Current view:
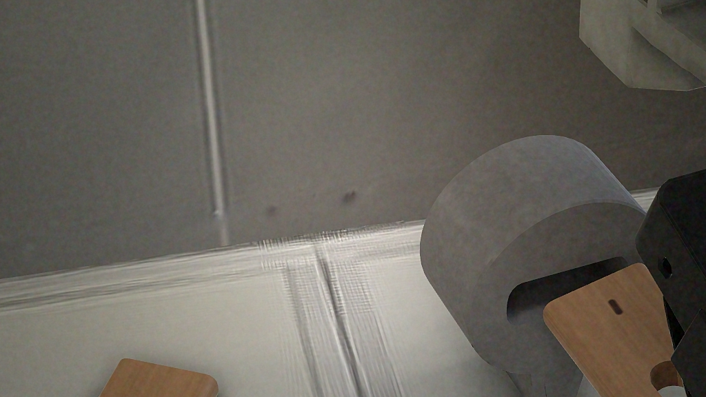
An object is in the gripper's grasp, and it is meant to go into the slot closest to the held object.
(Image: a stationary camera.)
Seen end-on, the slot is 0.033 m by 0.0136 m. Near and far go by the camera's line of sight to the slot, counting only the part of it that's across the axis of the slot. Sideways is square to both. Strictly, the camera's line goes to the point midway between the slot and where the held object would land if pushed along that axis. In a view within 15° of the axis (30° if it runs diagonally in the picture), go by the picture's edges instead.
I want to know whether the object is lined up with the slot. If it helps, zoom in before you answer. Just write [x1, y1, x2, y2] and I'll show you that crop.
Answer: [446, 137, 706, 397]
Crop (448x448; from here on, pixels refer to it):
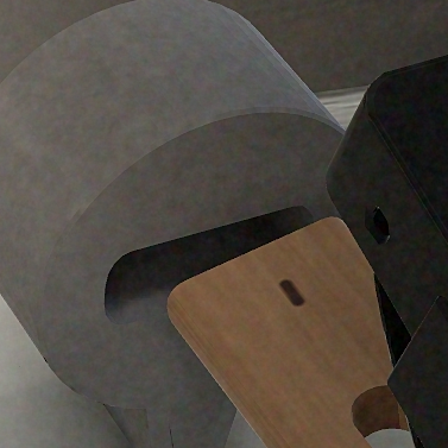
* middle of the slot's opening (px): (209, 265)
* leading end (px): (257, 271)
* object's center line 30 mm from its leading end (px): (368, 408)
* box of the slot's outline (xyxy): [104, 206, 313, 323]
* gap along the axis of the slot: 8.7 mm
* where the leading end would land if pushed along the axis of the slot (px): (227, 233)
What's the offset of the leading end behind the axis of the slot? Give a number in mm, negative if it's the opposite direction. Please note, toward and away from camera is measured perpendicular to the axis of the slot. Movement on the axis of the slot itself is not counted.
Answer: -3.1
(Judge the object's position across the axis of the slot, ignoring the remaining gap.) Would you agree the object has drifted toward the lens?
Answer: Yes
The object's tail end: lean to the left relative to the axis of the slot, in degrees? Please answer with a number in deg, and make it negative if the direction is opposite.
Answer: -1
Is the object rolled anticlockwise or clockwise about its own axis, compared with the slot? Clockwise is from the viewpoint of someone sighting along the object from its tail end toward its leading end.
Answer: anticlockwise
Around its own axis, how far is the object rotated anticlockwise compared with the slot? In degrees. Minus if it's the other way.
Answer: +11
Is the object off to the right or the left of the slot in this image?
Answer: The right
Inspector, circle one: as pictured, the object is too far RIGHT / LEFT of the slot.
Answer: Right
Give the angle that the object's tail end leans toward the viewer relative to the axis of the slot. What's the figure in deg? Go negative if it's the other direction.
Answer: +1
